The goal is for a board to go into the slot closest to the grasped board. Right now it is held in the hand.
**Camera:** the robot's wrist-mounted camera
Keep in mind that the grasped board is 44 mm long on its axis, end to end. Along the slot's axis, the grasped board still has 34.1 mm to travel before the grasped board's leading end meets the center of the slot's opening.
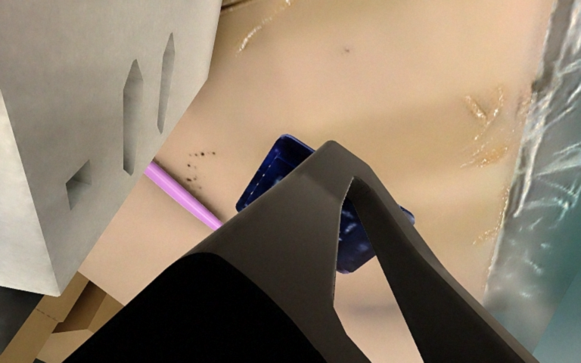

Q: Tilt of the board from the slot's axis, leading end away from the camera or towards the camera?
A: Away
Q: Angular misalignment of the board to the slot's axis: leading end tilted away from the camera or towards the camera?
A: Away
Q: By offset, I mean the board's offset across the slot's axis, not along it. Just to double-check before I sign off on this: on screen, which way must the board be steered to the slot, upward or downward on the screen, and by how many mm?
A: Upward, 2.7 mm
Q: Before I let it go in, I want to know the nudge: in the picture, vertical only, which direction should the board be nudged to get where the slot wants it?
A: Up
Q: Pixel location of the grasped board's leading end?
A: [255, 174]
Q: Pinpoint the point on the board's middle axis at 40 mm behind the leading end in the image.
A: [368, 243]
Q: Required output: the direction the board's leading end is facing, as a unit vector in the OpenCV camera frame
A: [-0.84, -0.53, -0.13]
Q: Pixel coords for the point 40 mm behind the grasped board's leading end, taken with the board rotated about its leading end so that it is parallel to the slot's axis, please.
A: [378, 211]
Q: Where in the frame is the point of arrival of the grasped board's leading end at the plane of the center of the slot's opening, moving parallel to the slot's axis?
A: [129, 135]
